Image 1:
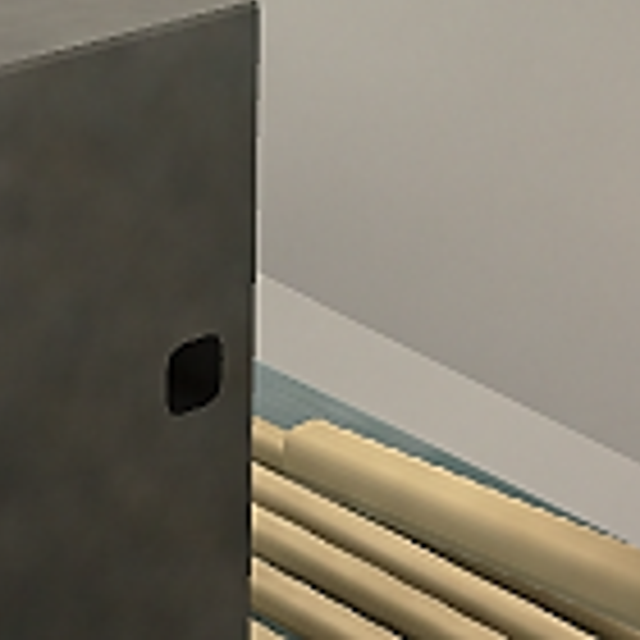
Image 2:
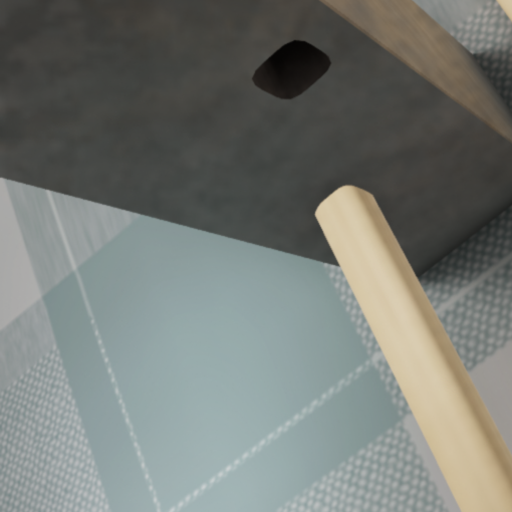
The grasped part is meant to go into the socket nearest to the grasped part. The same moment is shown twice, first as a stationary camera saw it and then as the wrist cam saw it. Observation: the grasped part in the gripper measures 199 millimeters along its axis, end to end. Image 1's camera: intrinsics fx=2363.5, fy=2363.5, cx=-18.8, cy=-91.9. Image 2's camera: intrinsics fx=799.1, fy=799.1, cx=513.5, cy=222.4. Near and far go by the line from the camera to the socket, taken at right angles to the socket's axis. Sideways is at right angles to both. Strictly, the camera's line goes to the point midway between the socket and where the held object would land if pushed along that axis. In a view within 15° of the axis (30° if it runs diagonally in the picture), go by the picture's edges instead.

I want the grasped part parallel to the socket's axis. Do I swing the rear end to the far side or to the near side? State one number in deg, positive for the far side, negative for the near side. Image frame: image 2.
3
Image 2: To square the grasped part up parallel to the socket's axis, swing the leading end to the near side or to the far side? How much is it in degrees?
near side, 3°
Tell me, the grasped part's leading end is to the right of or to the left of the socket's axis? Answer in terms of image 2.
left
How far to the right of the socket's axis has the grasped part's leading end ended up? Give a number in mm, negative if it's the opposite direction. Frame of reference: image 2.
-2.0
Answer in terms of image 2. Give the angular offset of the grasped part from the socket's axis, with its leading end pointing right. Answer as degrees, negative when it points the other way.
1
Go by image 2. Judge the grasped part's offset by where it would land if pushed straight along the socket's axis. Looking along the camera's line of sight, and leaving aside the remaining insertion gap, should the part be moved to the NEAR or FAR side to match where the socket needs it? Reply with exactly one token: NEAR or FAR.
NEAR
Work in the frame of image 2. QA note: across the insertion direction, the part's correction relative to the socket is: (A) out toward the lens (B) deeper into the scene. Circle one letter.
A
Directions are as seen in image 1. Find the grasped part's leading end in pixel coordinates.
(300, 448)
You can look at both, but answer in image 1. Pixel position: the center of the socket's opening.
(194, 374)
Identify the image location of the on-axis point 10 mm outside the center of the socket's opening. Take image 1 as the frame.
(263, 407)
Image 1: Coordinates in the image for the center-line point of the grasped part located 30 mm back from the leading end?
(549, 552)
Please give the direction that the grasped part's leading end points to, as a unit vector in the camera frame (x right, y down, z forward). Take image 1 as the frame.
[-0.63, -0.13, 0.77]
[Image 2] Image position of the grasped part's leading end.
(342, 202)
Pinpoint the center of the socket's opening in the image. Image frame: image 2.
(292, 70)
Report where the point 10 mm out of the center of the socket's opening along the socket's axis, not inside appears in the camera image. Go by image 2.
(327, 134)
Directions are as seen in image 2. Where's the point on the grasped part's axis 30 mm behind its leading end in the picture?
(469, 447)
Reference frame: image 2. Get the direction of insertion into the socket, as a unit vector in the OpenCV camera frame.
[-0.49, -0.78, 0.39]
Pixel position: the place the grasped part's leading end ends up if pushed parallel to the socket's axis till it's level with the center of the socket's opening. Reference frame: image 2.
(280, 86)
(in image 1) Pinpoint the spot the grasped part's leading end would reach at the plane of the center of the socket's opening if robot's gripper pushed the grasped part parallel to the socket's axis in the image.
(176, 388)
